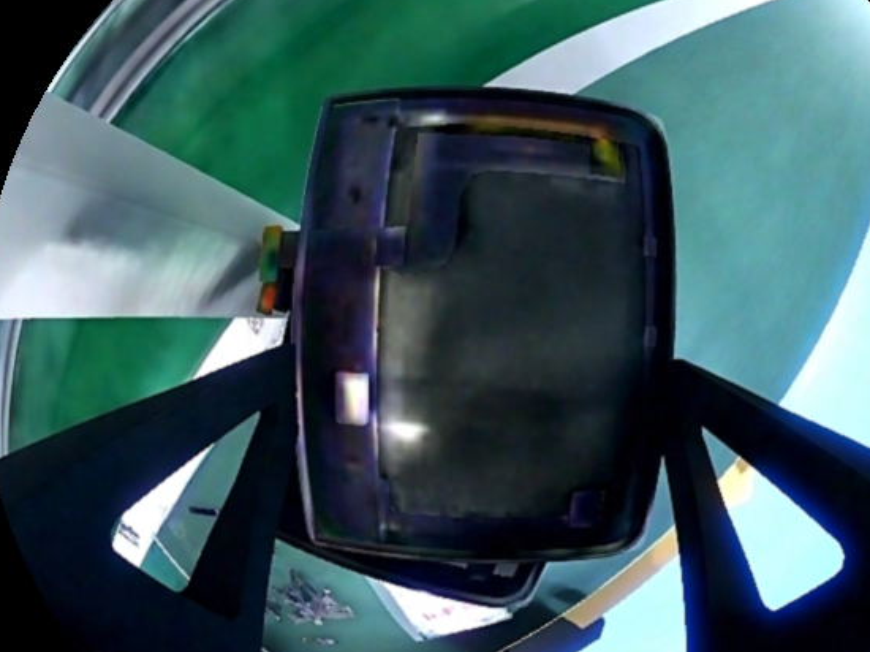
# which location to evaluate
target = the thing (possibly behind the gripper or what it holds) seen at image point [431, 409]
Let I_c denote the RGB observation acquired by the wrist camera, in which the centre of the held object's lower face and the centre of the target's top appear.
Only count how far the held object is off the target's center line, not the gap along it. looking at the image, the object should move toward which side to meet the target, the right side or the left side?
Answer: the left side
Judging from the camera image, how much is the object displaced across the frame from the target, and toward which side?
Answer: 13.4 mm toward the right
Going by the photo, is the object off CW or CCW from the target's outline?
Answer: It's off 15° CCW.
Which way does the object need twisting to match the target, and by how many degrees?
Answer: Clockwise, 15°
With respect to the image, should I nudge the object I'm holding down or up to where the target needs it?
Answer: down
